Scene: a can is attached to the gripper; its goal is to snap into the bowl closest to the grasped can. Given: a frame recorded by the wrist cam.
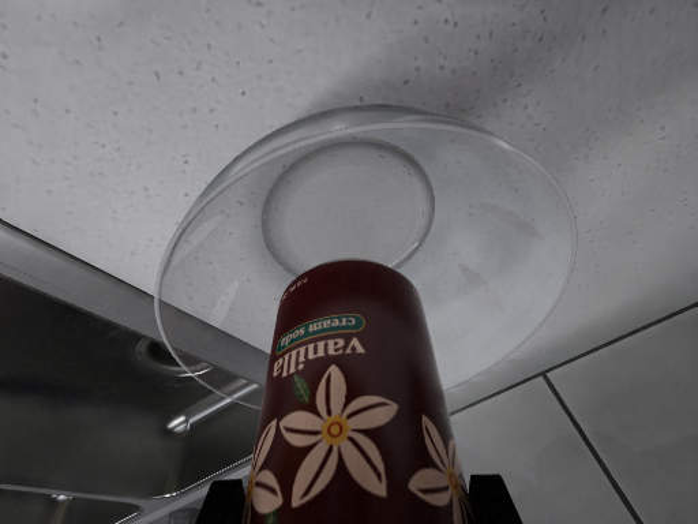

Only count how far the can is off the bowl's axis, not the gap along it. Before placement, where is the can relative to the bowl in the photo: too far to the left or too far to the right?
It's too far to the left.

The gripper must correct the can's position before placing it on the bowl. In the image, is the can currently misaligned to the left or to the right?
To the left

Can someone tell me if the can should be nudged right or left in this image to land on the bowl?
It should be nudged right.

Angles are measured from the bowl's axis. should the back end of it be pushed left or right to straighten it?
right

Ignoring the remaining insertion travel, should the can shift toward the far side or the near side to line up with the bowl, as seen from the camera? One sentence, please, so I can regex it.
It should shift toward the far side.

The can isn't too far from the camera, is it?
No, it isn't.
